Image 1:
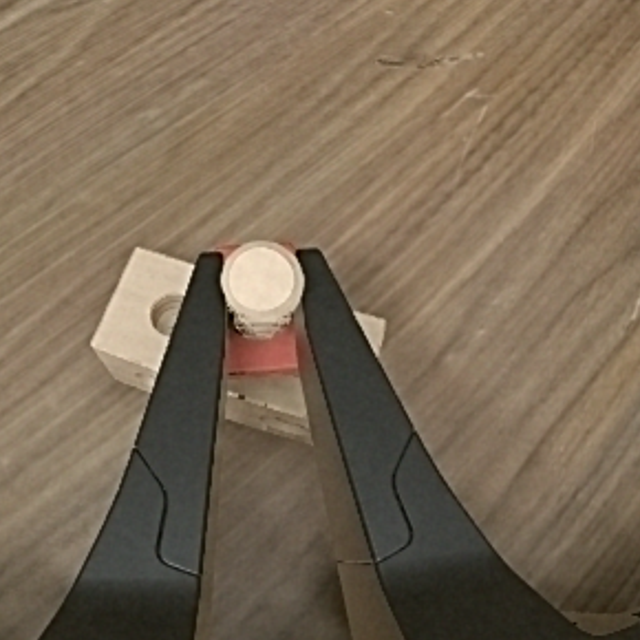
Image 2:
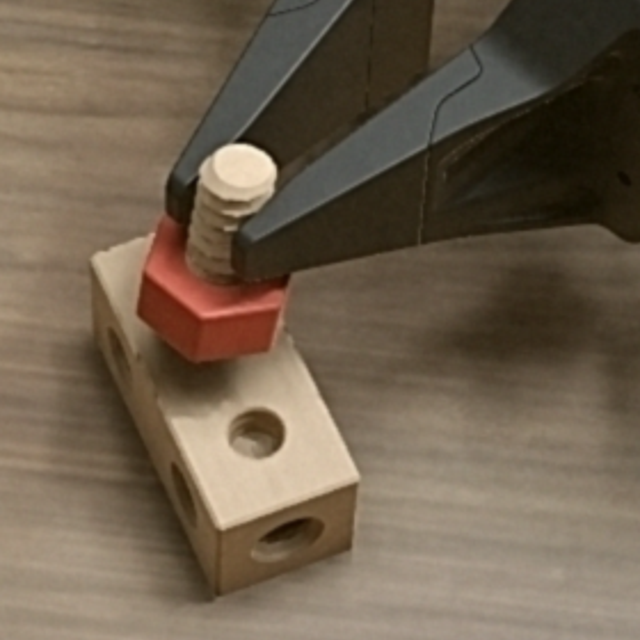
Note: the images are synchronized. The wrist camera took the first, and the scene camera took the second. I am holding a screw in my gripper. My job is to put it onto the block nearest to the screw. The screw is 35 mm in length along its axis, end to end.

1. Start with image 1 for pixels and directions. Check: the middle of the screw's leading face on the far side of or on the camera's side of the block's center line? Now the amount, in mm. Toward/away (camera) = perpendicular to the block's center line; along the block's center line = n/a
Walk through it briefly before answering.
Image 1: lower end at (256, 318), block at (238, 335)
Image 2: lower end at (212, 306), block at (222, 363)
Let g be the gap along the axis, d the offset away from image 1's camera, and s the offset to the right in image 1
s ≈ 4.0 mm
In image 1 it looks 2.9 mm out along the axis: 0.34 g + 0.94 d - 0.04 s = 2.9
In image 2 it looks 9.8 mm out along the axis: 0.51 g - 0.63 d + 0.59 s = 9.8
Solving: g = 12.9 mm, d = -1.4 mm
Final answer: Camera's side, 1.4 mm
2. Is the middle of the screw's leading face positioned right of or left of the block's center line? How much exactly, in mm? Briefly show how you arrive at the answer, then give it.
Lower end at (256, 318), block at (238, 335)
Gap along the axis ≈ 12.8 mm
Pushed straight on, it lands at (257, 339)
Its miss has a component of 19.0 px right
Scale that way ≈ 4.71 px/mm
Offset = 19.0 / 4.71 = 4.0 mm
Final answer: Right, 4.0 mm
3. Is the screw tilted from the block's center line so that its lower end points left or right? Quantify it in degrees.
Left, 2°
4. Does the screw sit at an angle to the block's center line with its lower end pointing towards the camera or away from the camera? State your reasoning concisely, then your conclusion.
If it were straight, the screw would be seen about 21° from end-on
It's seen about 10° from end-on
Its top leans 21 - 10 = 11° towards the camera, so its lower end points away from the camera
Final answer: Away
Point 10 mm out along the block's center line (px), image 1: (236, 318)
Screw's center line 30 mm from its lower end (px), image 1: (262, 284)
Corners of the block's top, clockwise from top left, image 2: (87, 253), (226, 204), (363, 478), (217, 530)
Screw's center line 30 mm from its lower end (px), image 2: (235, 186)
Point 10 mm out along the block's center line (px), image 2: (223, 333)
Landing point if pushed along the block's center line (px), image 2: (211, 344)
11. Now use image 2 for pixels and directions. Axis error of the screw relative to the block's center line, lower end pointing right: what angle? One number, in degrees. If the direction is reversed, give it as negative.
-7
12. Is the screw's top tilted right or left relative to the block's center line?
Right
